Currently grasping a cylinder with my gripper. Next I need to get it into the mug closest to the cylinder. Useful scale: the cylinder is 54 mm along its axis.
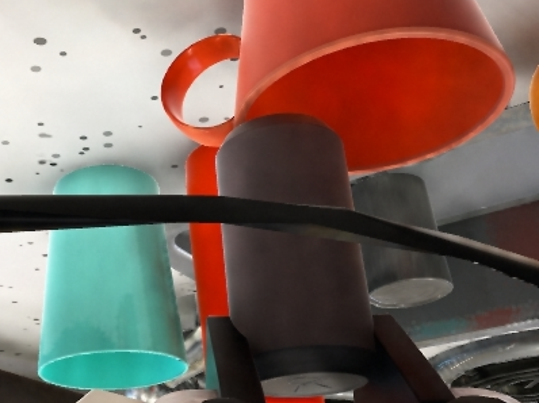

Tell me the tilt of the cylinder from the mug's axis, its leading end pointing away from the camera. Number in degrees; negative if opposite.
-1
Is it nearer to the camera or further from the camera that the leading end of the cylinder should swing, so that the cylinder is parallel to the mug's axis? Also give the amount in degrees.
Further, 1 degree
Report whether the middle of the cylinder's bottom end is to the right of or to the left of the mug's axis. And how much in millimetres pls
Left, 20.2 mm
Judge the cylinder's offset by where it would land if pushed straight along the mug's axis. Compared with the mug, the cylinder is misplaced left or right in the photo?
Left
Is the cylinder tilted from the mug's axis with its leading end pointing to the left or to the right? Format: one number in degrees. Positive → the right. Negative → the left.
1
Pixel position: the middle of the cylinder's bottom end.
(276, 139)
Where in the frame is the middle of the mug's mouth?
(369, 113)
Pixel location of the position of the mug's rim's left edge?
(245, 137)
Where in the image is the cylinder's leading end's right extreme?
(334, 129)
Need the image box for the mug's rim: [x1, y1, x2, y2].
[244, 36, 502, 172]
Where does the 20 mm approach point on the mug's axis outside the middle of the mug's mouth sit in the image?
(386, 195)
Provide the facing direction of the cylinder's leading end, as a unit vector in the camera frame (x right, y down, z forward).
[-0.02, -0.90, 0.43]
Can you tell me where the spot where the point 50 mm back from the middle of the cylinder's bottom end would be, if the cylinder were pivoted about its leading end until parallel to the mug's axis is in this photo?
(308, 362)
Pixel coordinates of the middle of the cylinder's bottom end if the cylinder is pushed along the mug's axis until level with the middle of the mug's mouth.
(275, 128)
